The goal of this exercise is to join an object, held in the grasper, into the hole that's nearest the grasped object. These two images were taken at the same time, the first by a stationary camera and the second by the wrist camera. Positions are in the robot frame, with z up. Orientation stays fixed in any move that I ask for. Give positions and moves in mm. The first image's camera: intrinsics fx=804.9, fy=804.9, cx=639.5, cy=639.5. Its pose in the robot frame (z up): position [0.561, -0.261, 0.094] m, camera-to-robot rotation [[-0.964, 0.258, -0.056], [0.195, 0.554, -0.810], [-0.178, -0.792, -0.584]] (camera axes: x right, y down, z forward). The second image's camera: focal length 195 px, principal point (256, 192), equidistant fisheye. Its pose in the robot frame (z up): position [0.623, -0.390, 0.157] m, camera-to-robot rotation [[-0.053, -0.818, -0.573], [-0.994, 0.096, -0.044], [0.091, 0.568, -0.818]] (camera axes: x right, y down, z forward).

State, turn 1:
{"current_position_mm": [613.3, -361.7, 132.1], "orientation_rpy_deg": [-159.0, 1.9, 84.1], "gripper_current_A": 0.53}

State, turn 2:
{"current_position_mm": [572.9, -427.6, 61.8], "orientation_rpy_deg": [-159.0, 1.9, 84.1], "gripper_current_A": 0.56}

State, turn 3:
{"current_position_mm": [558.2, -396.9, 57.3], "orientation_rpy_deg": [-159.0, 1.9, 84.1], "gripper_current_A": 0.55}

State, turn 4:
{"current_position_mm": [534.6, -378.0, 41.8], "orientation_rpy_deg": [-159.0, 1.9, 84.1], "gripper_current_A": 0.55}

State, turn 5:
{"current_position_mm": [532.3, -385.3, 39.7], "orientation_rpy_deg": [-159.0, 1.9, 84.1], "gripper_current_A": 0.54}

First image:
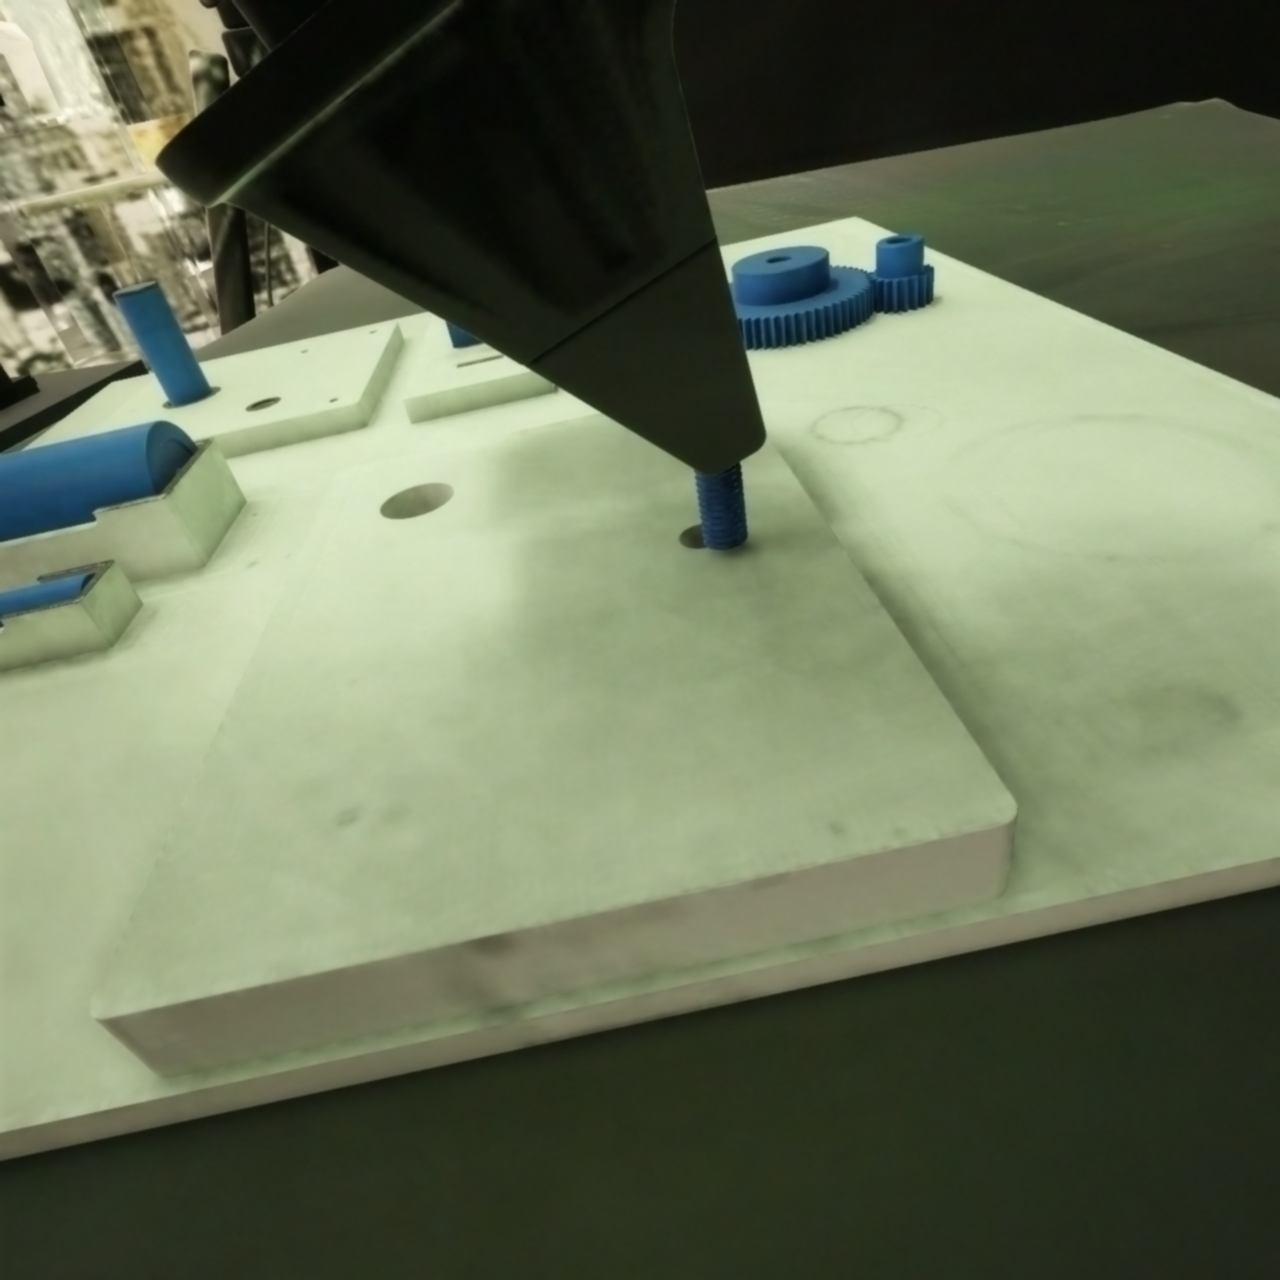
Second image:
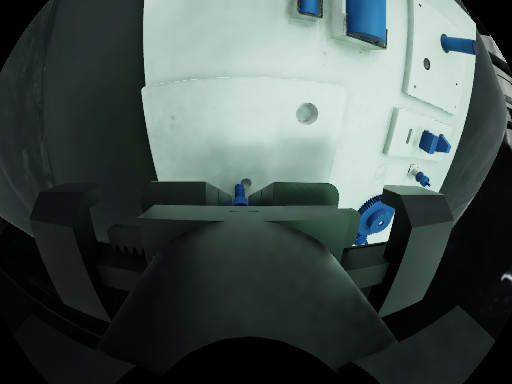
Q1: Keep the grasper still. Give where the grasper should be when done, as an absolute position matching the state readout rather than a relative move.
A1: [532.3, -385.3, 39.7]

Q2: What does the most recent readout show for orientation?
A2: [-159.0, 1.9, 84.1]

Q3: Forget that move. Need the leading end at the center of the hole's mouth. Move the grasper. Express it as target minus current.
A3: [2.7, -5.9, -1.5]
